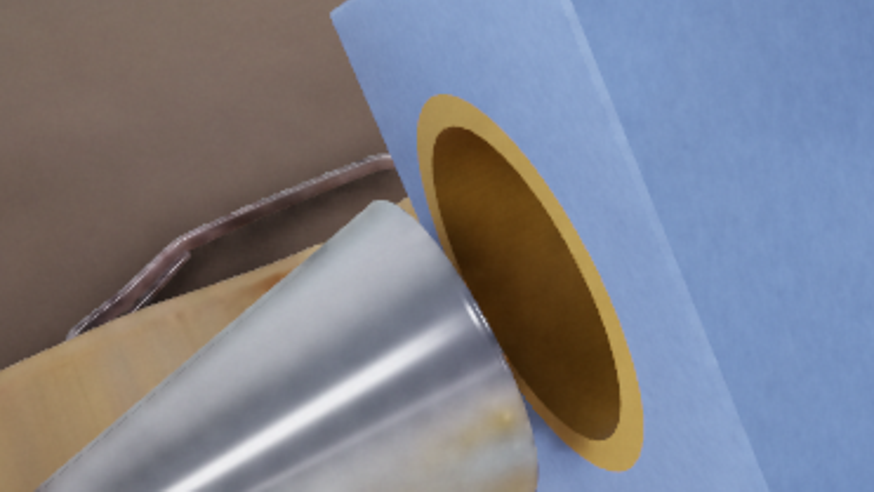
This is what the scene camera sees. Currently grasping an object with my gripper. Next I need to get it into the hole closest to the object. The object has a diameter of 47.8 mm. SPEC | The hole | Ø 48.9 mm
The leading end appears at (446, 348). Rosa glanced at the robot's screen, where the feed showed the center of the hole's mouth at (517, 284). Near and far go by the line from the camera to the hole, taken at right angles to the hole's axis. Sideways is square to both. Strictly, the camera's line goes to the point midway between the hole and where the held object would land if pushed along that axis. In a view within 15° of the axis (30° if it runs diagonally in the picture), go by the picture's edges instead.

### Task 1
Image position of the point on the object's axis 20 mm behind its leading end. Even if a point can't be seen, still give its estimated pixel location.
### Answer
(315, 424)
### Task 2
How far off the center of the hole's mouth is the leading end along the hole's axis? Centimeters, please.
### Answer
1.06 cm
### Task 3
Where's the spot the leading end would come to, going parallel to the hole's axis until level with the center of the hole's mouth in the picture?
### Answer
(509, 312)
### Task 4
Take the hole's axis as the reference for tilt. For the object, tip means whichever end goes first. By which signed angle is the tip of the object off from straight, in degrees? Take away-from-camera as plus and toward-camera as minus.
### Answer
+2°
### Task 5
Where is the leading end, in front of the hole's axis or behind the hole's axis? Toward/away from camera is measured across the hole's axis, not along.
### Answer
behind
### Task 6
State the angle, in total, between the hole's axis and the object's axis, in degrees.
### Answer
2 degrees
